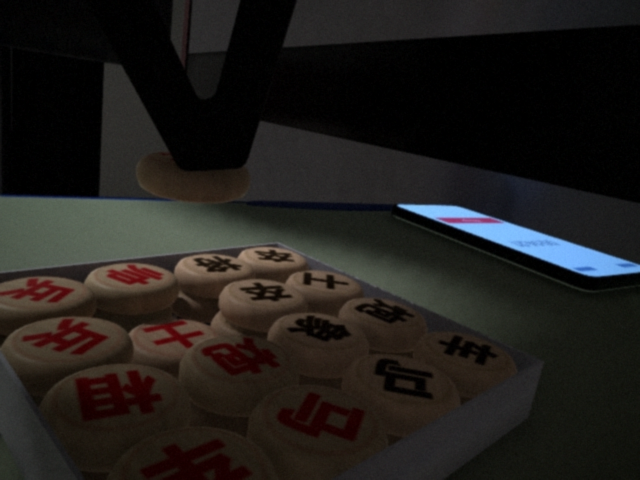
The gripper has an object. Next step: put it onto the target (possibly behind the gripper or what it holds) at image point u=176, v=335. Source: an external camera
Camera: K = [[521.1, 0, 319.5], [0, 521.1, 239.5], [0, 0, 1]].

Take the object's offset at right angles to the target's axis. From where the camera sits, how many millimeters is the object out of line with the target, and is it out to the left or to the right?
1.4 mm, to the right
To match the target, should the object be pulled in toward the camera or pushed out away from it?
Pushed out
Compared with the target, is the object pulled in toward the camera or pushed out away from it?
Pulled in
